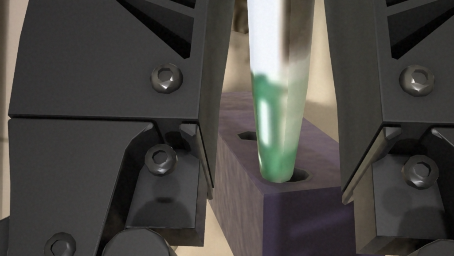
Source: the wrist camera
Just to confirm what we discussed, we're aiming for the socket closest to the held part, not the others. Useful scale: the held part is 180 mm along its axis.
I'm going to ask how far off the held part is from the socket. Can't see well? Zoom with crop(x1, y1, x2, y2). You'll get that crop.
crop(170, 30, 370, 230)
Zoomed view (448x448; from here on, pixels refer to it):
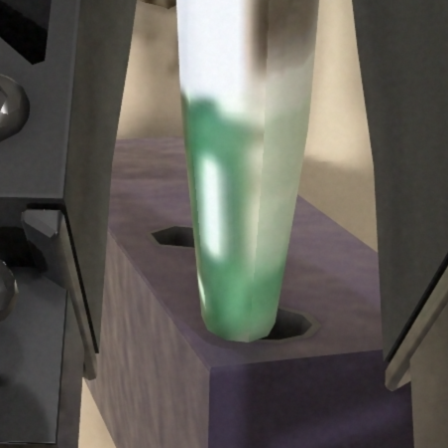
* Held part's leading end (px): [238, 322]
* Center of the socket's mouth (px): [263, 323]
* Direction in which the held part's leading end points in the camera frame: [0.05, 0.76, 0.65]
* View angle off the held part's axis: 44 deg
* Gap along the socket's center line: 2.5 mm
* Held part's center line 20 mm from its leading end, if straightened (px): [243, 168]
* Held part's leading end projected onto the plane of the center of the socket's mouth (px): [238, 340]
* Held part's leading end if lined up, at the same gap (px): [264, 305]
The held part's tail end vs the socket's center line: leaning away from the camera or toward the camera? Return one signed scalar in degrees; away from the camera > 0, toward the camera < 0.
-23
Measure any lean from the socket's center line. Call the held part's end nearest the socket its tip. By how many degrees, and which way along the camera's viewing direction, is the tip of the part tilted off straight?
23° away from the camera
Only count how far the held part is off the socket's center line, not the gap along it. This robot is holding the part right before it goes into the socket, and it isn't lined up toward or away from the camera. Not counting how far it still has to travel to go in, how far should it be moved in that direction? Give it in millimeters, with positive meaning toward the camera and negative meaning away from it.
-6.1 mm
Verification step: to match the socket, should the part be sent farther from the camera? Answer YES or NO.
YES
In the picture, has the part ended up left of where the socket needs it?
Yes
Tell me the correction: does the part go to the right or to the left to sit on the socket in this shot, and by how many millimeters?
To the right, 3.2 millimeters
